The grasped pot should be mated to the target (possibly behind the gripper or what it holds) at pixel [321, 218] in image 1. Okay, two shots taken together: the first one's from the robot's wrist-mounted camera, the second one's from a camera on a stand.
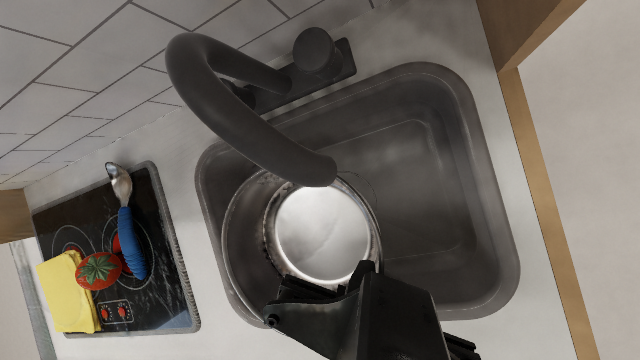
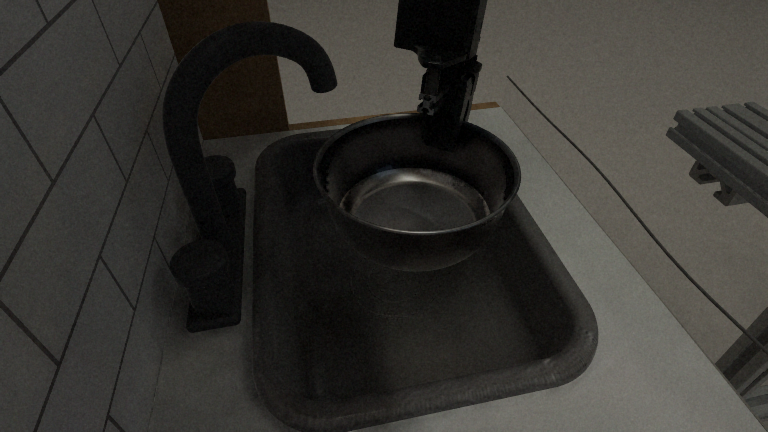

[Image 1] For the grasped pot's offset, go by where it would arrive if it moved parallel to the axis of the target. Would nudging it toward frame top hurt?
No

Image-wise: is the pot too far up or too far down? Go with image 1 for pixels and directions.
Too far down
